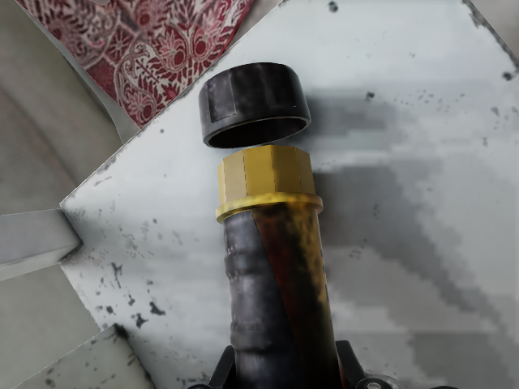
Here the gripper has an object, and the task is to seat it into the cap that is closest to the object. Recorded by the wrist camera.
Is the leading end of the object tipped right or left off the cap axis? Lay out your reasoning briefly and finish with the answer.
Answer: Leading end at (264, 165)
50 mm back along its center line: (275, 268)
If it were straight, that would be at (284, 264)
The difference has a component of 8.4 px left
At about 2.13 px/mm, that's 8.4 / 2.13 = 3.9 mm
Its tail end leans asin(3.9 / 50) = 4° that way, so its leading end points right
Answer: right
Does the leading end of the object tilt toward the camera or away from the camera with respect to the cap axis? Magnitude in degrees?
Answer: 14° away
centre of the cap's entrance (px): (257, 134)
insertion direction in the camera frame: [-0.20, -0.98, 0.04]
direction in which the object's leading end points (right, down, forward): [-0.10, -0.95, 0.28]
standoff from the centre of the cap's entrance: 14.4 mm
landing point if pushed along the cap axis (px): (258, 137)
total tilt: 15°
